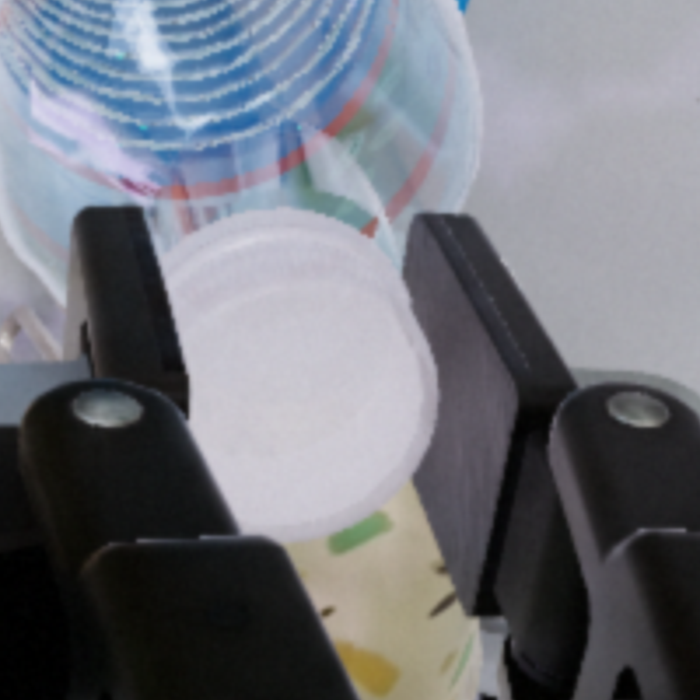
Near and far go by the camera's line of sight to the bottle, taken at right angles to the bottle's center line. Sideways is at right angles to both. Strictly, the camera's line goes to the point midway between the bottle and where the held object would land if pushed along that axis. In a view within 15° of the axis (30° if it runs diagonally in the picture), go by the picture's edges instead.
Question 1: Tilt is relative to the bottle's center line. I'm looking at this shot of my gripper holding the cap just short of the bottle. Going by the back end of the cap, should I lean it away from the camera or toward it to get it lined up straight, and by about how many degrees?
Away from the camera, 4°
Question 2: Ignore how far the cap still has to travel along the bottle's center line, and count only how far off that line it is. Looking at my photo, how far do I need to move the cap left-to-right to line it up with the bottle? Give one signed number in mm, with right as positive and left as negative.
+3 mm
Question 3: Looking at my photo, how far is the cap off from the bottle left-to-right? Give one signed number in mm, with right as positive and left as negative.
-3 mm
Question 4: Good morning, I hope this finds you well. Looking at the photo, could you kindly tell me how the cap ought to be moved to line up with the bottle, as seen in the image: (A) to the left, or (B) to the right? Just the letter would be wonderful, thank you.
B
